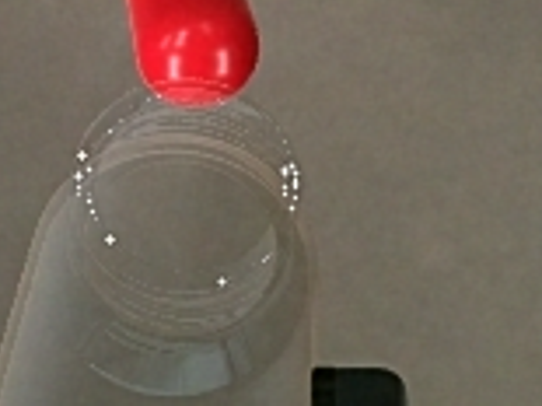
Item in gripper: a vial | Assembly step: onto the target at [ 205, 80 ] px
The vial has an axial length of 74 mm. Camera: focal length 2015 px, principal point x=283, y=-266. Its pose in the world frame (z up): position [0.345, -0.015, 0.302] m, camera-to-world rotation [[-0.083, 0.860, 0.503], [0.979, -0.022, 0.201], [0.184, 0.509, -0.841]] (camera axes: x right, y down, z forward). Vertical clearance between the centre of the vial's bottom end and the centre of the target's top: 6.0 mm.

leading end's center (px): x=188, y=184
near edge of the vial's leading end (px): x=170, y=75
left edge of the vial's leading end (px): x=74, y=204
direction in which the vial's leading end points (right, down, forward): [0.02, -0.21, 0.98]
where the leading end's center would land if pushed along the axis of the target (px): x=179, y=143
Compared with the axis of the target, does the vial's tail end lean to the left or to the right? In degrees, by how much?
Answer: 8 degrees left
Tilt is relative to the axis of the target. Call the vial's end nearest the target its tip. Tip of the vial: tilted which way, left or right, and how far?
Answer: 8° to the right
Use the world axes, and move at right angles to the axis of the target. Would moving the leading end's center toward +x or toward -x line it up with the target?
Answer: -x
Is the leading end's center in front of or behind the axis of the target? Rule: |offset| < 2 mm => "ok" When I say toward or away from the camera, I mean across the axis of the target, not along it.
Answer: behind
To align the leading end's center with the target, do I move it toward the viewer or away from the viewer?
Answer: toward
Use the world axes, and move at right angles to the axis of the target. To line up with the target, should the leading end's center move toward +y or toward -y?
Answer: +y
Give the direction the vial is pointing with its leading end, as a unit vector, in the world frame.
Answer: [0.31, 0.22, -0.93]
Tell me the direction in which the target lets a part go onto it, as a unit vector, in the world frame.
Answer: [0.00, 0.00, -1.00]
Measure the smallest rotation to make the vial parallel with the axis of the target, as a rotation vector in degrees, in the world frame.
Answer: [-13, 18, 0]
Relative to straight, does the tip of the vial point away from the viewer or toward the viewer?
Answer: away
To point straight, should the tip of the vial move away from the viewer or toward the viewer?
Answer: toward
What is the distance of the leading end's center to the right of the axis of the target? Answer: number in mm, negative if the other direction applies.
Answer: -3.9
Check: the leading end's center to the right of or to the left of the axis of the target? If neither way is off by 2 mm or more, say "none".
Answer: left
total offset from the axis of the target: 8.5 mm
